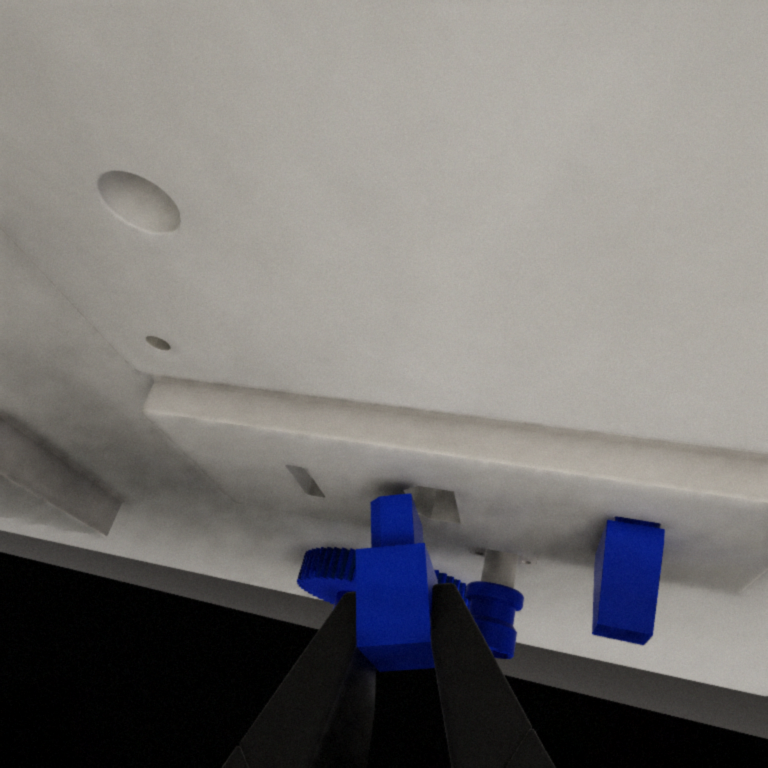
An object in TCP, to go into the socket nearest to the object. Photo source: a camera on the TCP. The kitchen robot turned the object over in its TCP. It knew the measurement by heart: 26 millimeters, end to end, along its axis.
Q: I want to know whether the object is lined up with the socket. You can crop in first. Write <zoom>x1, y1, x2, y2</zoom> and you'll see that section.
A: <zoom>270, 380, 570, 680</zoom>
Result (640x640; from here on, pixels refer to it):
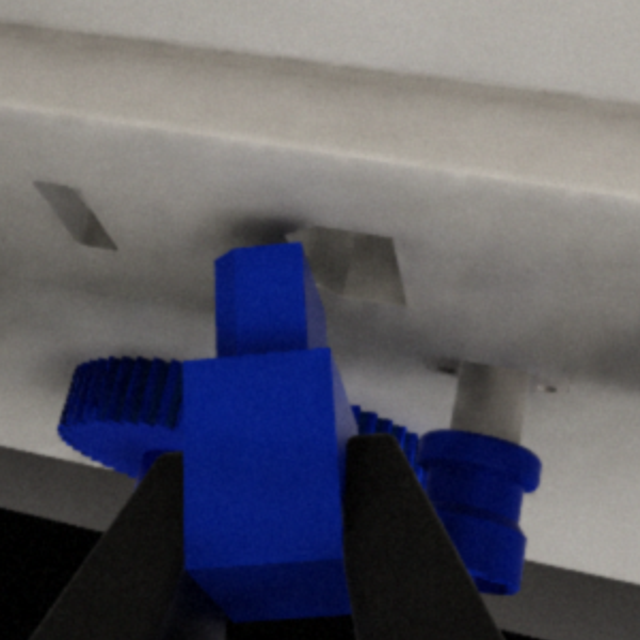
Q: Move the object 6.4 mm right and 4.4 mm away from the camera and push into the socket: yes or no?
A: No. Swing the object's rear end 15° left and 6° away from the camera, pivoting on its leading end. Then make that move, and slide it straight in.
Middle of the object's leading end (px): (270, 283)
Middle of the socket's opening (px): (346, 266)
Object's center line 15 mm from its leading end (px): (278, 450)
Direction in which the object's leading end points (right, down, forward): [-0.03, -0.83, 0.56]
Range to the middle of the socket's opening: 13.5 cm
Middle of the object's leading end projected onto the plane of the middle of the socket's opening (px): (281, 235)
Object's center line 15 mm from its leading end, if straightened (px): (231, 450)
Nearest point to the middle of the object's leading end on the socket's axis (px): (336, 313)
